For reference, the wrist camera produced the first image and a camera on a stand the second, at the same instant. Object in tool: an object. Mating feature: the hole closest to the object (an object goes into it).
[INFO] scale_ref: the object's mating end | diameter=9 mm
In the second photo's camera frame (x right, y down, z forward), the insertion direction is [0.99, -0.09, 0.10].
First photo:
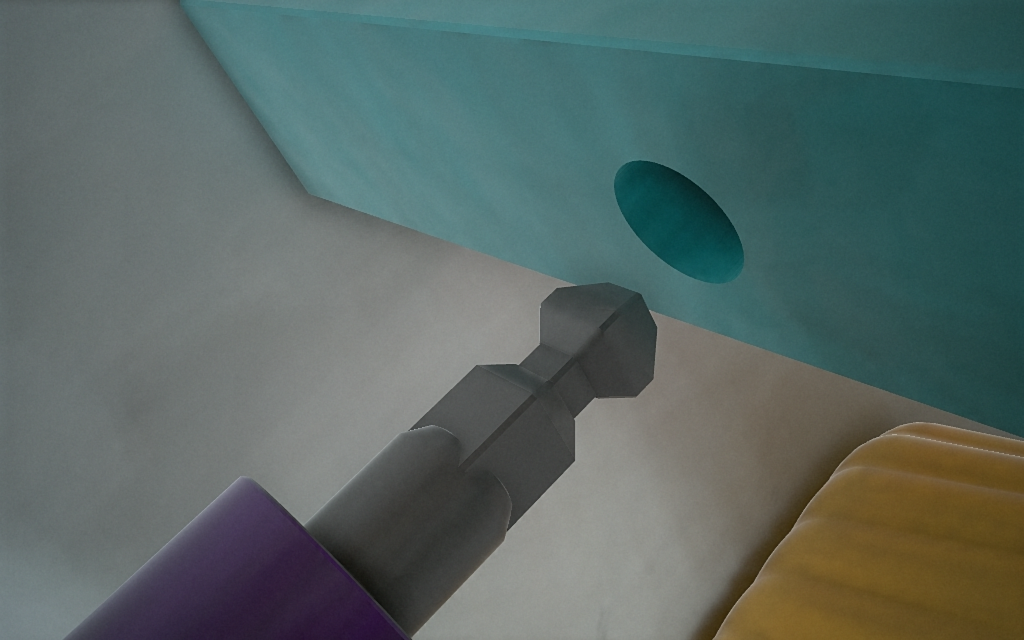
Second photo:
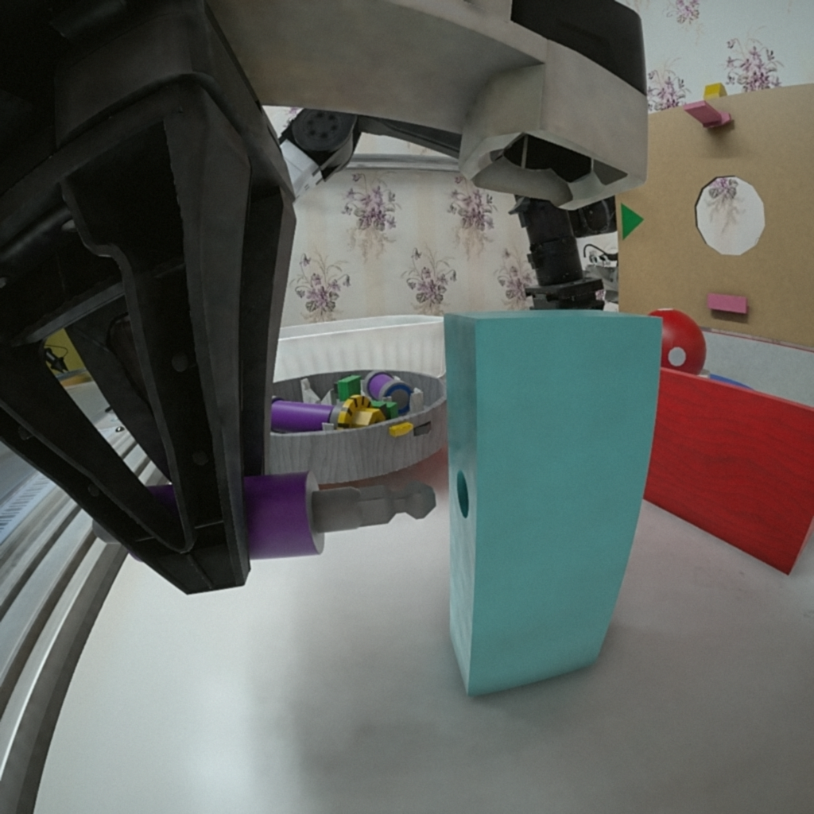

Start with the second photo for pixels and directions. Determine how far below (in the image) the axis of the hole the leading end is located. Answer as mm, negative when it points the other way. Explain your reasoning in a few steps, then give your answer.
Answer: Leading end at (434, 496), hole at (462, 494)
Gap along the axis ≈ 6.3 mm
Pushed straight in, it lands at (464, 493)
Its miss has a component of 0.6 px toward the top of the picture
Scale that way ≈ 4.66 px/mm
Offset = 0.6 / 4.66 = 0.1 mm
=> -0.1
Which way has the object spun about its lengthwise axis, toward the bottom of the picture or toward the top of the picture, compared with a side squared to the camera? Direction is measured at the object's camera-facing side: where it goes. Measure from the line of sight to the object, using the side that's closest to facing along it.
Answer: Down
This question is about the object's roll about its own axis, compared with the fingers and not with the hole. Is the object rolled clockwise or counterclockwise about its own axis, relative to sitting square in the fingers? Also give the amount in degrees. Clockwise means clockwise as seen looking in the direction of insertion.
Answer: 2° counterclockwise
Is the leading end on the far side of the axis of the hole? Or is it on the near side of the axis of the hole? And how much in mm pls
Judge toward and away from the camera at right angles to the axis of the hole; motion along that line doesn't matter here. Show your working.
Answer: The second photo: leading end at (434, 496), hole at (462, 494)
The first photo: leading end at (634, 303), hole at (676, 223)
Let g be the gap along the axis, d the offset away from the second photo's camera, and s the offset downward in the second photo
s ≈ -0.1 mm
In the second photo it looks 5.8 mm out along the axis: 0.98 g + 0.21 d = 5.8
In the first photo it looks 1.5 mm across the axis (right is positive): -0.97 d - 0.23 s = 1.5
Solving: g = 6.2 mm, d = -1.5 mm
=> 1.5 mm to the near side
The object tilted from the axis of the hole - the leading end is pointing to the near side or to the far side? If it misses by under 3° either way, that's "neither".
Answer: neither
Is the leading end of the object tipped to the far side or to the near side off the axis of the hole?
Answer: Near side
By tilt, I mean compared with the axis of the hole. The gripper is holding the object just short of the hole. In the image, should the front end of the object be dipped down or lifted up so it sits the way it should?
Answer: down
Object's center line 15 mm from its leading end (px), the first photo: (473, 464)
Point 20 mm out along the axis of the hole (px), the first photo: (477, 437)
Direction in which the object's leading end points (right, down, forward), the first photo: [0.69, -0.66, 0.31]
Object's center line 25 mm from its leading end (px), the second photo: (316, 512)
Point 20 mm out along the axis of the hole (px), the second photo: (369, 504)
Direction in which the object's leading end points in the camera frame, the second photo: [0.99, -0.13, 0.08]
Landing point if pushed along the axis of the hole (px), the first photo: (692, 240)
